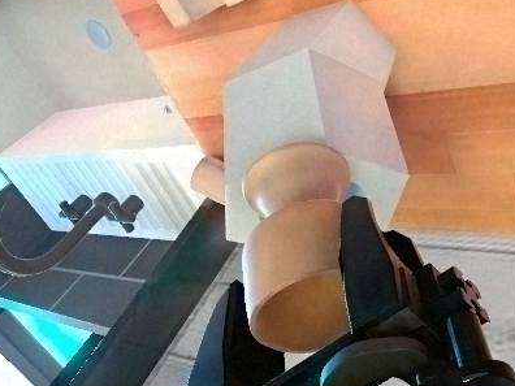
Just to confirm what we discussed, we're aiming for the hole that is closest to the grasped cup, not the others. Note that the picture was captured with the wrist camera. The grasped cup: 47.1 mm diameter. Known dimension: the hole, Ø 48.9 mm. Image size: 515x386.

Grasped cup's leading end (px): (297, 181)
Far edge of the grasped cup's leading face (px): (302, 216)
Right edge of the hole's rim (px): (368, 201)
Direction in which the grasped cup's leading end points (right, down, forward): [-0.18, -0.58, 0.79]
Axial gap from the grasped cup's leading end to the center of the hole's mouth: 3.9 mm
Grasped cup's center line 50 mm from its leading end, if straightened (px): (314, 311)
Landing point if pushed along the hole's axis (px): (295, 173)
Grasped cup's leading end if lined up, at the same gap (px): (315, 217)
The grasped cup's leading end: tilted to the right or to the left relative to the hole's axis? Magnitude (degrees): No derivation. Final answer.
Left, 3°
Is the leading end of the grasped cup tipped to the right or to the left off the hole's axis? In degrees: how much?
Left, 3°
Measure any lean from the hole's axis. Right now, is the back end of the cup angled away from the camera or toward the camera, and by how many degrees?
Toward the camera, 9 degrees
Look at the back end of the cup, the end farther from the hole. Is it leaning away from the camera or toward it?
Toward it
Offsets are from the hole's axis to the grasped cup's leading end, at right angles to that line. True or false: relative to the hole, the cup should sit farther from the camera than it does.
True
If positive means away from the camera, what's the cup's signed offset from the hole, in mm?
-30.2 mm
